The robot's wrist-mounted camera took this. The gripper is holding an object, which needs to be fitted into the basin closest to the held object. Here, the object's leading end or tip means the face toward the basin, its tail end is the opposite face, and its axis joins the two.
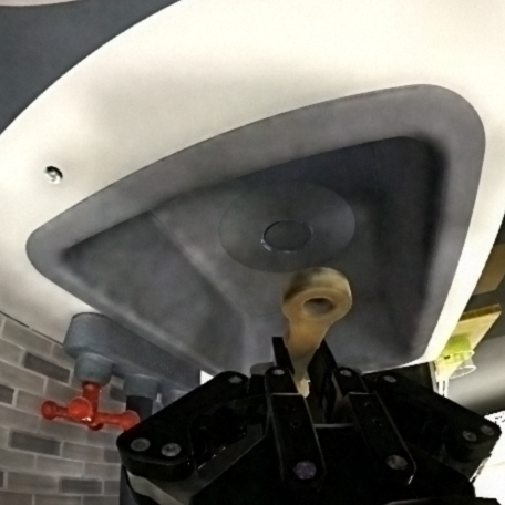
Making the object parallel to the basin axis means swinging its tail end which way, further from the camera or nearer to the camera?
Further

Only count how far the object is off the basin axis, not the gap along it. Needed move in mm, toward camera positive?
10 mm

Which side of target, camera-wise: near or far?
Far.
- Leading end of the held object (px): [295, 357]
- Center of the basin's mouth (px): [292, 328]
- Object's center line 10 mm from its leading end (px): [296, 372]
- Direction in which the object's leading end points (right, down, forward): [0.02, -0.81, 0.58]
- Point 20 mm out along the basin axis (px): [295, 360]
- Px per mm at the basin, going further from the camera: 0.7

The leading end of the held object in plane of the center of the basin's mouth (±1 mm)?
No
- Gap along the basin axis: 15 mm
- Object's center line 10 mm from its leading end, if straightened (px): [296, 373]
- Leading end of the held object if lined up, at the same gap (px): [294, 352]
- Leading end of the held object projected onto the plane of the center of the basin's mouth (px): [293, 335]
